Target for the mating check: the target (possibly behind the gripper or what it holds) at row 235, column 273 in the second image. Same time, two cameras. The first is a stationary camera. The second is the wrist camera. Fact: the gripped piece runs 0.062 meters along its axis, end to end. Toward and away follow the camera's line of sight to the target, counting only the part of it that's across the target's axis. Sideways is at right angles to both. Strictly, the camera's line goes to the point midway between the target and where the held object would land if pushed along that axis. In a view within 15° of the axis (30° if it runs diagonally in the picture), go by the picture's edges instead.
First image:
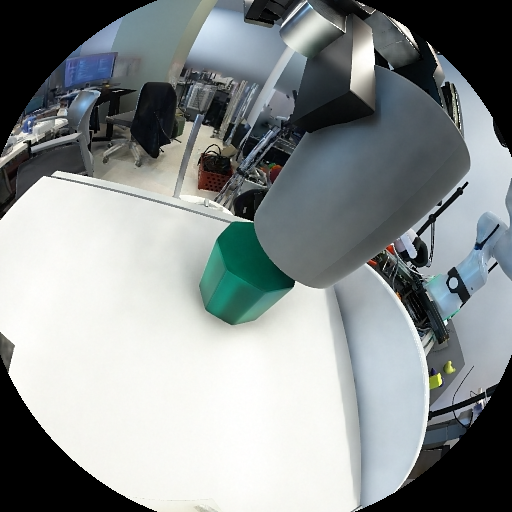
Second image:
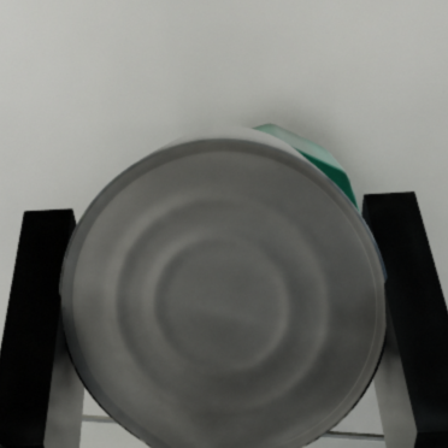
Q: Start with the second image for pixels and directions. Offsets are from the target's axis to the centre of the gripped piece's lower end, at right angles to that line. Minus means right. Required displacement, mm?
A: -10 mm
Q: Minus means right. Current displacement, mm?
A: 10 mm
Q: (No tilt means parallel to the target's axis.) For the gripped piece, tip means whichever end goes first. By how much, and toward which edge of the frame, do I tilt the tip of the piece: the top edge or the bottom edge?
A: 4.3° toward the top edge
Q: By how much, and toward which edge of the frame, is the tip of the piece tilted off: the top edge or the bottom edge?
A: 4.3° toward the bottom edge
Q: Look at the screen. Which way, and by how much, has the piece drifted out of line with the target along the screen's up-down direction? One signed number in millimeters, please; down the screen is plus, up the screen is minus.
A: -4 mm
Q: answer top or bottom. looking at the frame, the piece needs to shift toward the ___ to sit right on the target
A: bottom
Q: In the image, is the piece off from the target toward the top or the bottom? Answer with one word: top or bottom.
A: top
